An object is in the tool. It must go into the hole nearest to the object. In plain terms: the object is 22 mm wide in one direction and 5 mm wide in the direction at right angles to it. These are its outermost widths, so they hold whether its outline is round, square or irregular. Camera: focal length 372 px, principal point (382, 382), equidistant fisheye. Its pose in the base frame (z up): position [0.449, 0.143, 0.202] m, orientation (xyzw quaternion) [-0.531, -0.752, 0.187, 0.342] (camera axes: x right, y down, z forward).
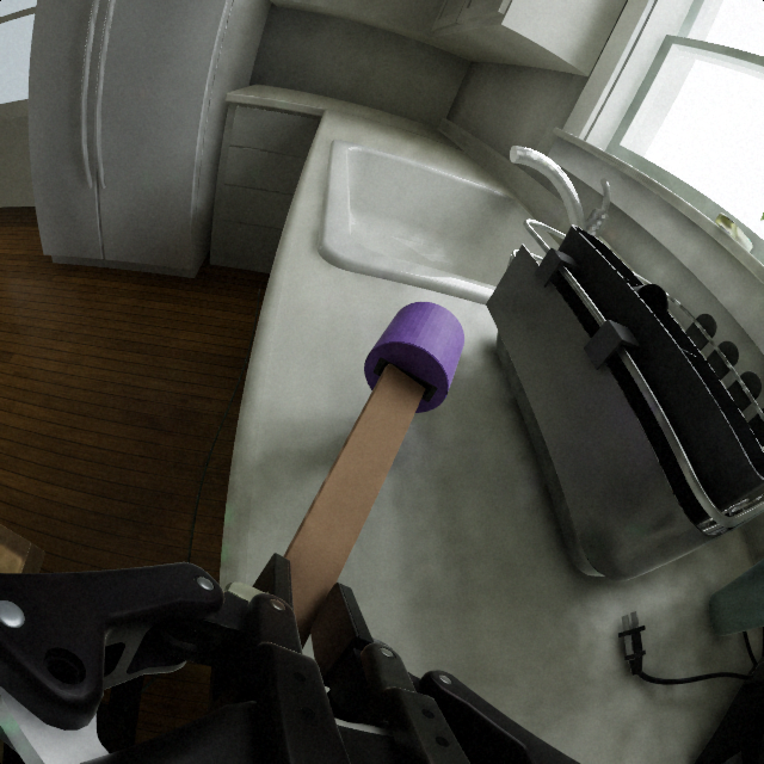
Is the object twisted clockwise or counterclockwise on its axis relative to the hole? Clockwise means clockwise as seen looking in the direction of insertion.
Clockwise

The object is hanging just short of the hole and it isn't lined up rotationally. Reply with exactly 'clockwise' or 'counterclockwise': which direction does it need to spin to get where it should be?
counterclockwise

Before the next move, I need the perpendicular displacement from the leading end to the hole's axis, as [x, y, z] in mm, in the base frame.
[0.0, 0.2, -2.8]

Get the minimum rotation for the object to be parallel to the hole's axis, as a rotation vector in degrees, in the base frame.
[-2, -12, -1]

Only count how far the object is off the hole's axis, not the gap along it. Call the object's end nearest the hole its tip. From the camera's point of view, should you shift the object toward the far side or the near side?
The far side

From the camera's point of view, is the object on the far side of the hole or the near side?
The near side

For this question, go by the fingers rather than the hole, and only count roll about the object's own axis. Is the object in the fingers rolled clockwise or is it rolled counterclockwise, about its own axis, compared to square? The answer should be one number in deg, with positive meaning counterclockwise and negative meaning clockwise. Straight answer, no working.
-1

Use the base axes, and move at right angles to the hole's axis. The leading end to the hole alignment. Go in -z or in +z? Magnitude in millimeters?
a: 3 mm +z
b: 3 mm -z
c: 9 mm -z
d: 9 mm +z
b

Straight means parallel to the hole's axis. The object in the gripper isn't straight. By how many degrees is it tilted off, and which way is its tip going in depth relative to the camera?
13°, tip toward the camera

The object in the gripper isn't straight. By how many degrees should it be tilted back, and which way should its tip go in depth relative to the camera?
13°, tip away from the camera

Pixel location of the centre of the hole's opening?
(404, 380)

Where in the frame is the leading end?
(405, 377)

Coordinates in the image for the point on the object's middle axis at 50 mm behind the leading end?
(362, 465)

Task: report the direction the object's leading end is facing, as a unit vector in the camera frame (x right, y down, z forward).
[0.39, -0.74, 0.55]

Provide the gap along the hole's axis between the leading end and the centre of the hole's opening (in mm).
1 mm

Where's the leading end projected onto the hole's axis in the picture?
(404, 381)

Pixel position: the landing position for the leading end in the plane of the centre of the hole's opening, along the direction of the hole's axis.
(406, 376)
